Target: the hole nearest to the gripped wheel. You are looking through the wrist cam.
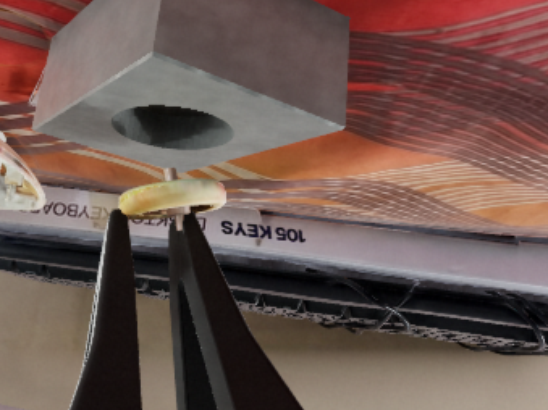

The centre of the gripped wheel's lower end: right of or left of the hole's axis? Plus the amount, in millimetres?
right, 0.8 mm
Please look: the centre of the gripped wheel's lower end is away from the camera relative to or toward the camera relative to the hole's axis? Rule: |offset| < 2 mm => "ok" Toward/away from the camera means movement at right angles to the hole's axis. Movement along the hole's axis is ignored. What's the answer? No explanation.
away
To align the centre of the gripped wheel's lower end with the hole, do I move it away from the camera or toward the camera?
toward
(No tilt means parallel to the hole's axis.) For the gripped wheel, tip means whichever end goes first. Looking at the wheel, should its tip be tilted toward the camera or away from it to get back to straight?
away
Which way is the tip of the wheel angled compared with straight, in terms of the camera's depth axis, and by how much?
Toward the camera, 4°
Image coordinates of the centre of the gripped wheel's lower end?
(170, 169)
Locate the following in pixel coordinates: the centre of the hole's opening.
(171, 129)
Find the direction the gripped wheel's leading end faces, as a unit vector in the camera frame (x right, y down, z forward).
[-0.12, -0.96, 0.24]
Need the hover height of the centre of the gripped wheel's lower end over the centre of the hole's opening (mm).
6.5 mm
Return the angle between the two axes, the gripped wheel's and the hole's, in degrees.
15°
